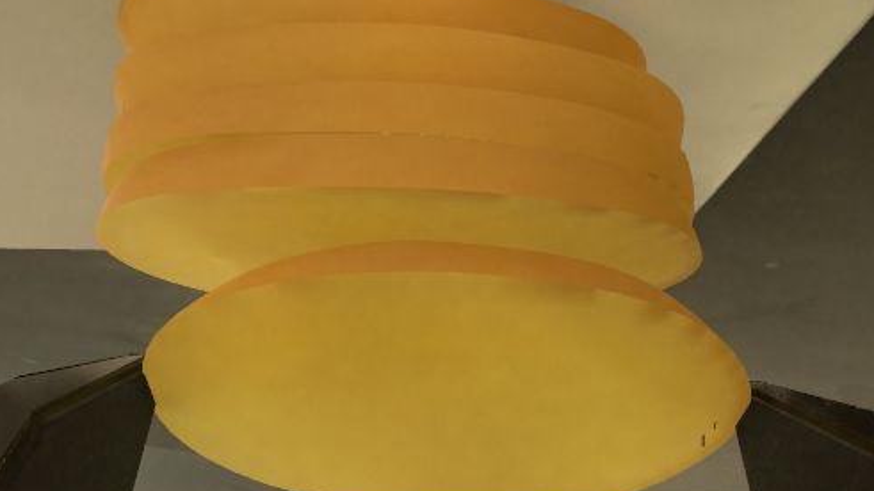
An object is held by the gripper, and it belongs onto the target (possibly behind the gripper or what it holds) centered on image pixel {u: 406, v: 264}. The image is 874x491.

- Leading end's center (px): (447, 371)
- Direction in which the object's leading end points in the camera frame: [0.02, -0.78, 0.62]
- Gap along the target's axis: 13 mm
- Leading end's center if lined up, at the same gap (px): (403, 371)
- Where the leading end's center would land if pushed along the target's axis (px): (448, 263)
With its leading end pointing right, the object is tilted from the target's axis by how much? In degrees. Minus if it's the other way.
+0.4
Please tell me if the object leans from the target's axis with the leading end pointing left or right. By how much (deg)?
0.4 deg right
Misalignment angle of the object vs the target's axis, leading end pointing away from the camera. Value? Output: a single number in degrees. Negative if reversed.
+23.9
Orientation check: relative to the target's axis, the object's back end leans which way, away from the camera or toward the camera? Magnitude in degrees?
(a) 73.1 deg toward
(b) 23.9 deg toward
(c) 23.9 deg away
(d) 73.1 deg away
b
